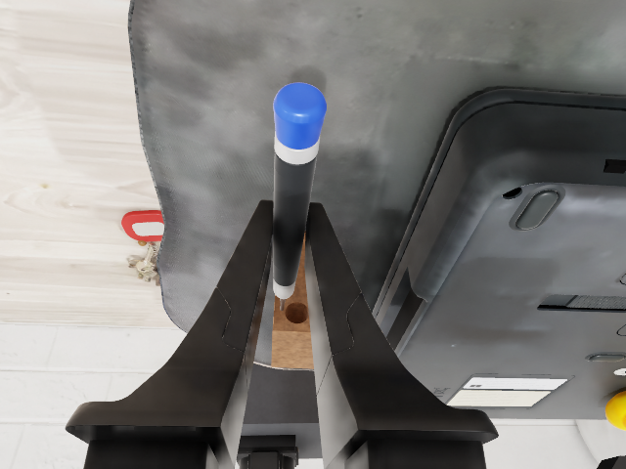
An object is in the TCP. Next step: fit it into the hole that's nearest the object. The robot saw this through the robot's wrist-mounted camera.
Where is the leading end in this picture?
(281, 311)

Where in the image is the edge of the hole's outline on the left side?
(285, 311)

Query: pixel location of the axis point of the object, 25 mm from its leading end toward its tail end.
(284, 282)

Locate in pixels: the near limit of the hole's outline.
(296, 323)

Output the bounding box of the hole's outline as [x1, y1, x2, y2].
[285, 302, 309, 323]

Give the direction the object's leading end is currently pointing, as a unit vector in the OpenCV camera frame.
[-0.09, 0.54, 0.83]

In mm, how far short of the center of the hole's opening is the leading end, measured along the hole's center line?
1.1 mm

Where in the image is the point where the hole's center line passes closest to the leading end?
(297, 311)

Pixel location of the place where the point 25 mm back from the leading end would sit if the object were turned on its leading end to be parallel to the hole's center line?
(283, 278)

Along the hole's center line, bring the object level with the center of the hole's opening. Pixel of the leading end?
(281, 312)

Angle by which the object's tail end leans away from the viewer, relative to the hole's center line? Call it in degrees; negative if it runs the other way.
-4

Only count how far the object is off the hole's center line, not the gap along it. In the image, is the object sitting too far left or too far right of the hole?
Left

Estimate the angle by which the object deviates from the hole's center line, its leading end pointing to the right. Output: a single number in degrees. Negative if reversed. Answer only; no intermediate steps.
-1

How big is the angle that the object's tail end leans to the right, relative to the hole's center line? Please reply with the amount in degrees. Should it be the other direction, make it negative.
1
